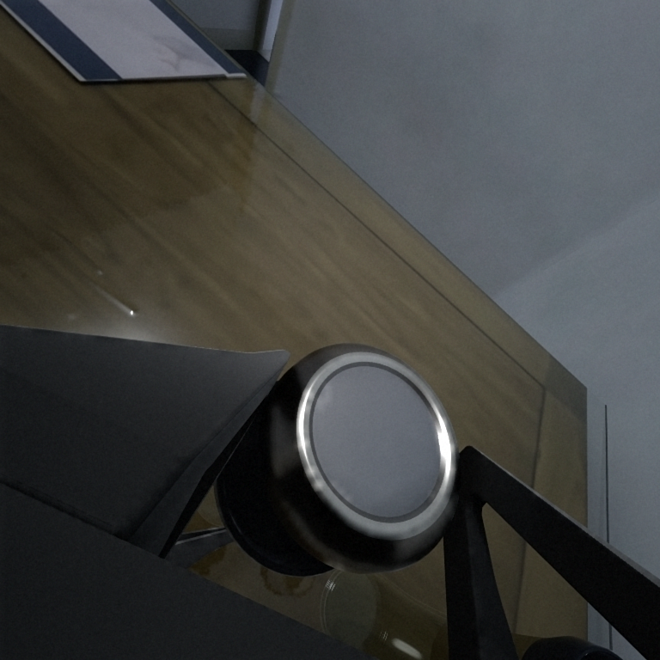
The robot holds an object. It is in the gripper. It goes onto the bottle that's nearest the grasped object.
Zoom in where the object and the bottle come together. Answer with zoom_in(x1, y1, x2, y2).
zoom_in(130, 280, 500, 650)
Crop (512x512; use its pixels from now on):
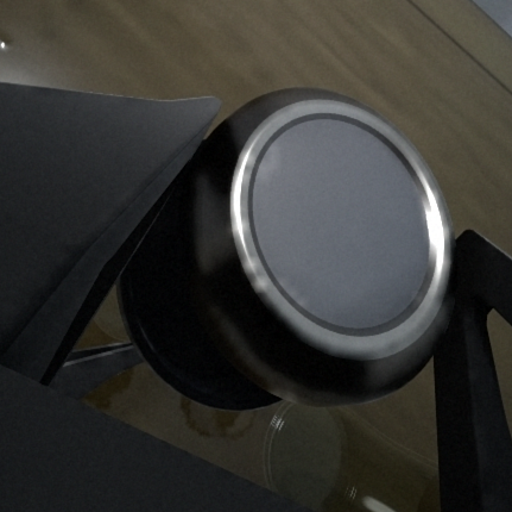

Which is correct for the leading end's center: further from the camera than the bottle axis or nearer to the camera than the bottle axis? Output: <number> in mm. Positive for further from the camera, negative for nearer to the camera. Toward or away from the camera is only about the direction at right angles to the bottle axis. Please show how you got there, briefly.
Leading end at (319, 223), bottle at (252, 251)
Gap along the axis ≈ 13.9 mm
Pushed straight on, it lands at (292, 231)
Its miss has a component of 43.4 px further from the camera
Scale that way ≈ 3.72 px/mm
Offset = 43.4 / 3.72 = 11.7 mm
So: +11.7

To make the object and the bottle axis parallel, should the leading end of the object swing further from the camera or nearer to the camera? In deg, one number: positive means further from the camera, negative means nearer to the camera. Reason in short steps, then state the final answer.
If it were straight, the object would be seen about 31° from end-on
It's seen about 30° from end-on
Its rear end leans 31 - 30 = 1° nearer to the camera, so its leading end points further from the camera
So: -1

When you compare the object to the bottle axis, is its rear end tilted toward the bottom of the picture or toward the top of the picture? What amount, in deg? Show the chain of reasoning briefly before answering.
Leading end at (319, 223)
10 mm back along its center line: (341, 212)
If it were straight, that would be at (343, 215)
The difference has a component of 3.6 px toward the top of the picture
At about 5.19 px/mm, that's 3.6 / 5.19 = 0.7 mm
Its rear end leans asin(0.7 / 10) = 4° that way, so its leading end points toward the bottom of the picture
So: 4° up
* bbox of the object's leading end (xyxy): [176, 97, 437, 406]
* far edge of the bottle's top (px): (351, 221)
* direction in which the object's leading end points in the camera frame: [-0.37, 0.52, 0.77]
